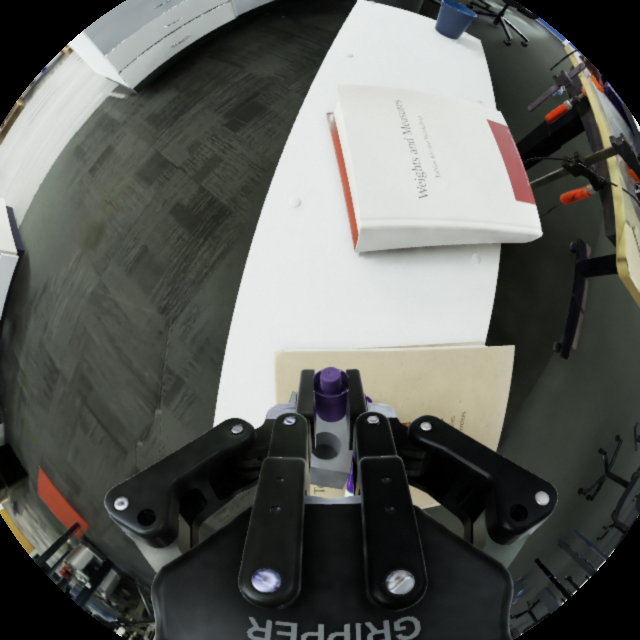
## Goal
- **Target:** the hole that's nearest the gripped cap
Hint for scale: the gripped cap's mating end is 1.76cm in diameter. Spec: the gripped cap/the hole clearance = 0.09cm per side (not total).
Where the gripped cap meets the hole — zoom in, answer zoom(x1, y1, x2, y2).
zoom(250, 340, 380, 470)
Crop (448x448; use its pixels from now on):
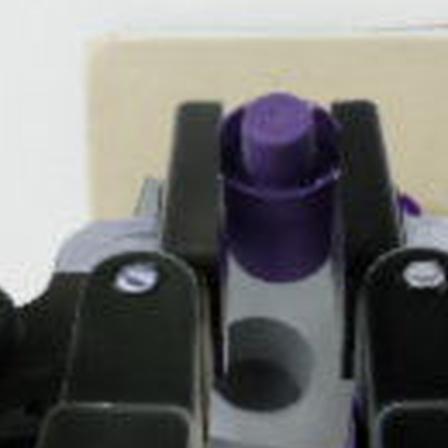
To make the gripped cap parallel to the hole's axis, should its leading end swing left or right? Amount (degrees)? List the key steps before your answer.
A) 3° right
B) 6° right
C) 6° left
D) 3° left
Leading end at (281, 241)
20 mm back along its center line: (279, 159)
If it were straight, that would be at (295, 158)
The difference has a component of 15.6 px left
At about 7.32 px/mm, that's 15.6 / 7.32 = 2.1 mm
Its tail end leans asin(2.1 / 20) = 6° that way, so its leading end points right
Answer: C
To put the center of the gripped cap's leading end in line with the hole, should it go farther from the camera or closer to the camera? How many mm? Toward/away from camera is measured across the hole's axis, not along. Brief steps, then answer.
Leading end at (281, 241), hole at (260, 363)
Gap along the axis ≈ 30.8 mm
Pushed straight in, it lands at (264, 336)
Its miss has a component of 26.9 px farther from the camera
Scale that way ≈ 4.8 px/mm
Offset = 26.9 / 4.8 = 5.6 mm
Answer: closer, 5.6 mm
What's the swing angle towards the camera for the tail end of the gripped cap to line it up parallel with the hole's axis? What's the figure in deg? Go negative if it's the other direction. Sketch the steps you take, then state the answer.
If it were straight, the gripped cap would be seen about 35° from end-on
It's seen about 34° from end-on
Its tail end leans 35 - 34 = 1° closer to the camera, so its leading end points farther from the camera
Answer: -1
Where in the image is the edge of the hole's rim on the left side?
(205, 353)
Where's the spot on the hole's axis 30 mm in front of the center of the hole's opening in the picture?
(276, 274)
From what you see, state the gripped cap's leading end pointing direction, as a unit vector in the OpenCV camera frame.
[0.04, 0.81, 0.58]
